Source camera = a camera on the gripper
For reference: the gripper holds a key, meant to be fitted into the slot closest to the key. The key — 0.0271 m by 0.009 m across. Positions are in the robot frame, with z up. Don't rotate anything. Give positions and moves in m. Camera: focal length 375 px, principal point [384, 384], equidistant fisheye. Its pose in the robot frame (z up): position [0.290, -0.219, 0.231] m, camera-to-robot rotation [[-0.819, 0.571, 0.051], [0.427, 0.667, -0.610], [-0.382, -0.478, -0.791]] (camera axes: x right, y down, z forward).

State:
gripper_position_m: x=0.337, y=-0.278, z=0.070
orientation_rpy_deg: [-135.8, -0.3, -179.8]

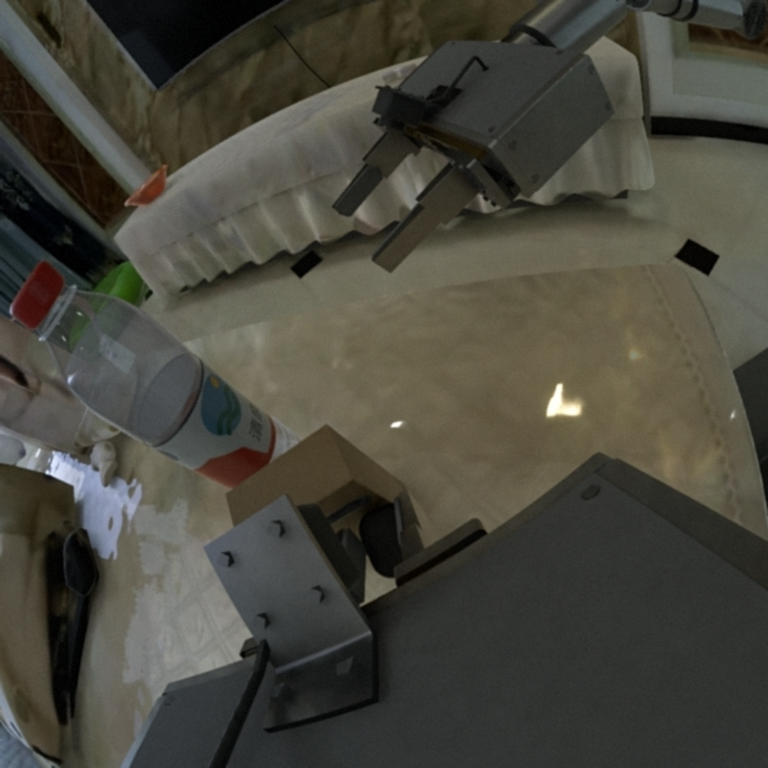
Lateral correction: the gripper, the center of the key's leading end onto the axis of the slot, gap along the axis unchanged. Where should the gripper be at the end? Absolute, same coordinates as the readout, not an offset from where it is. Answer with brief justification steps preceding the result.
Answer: Now at x=0.337, y=-0.278, z=0.070
Move by x=0.014, y=0.000, z=0.017
x: 0.337 + 0.014 = 0.351
y: -0.278 + 0.000 = -0.278
z: 0.070 + 0.017 = 0.087
Answer: x=0.351, y=-0.278, z=0.087
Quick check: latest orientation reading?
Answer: [-135.8, -0.3, -179.8]
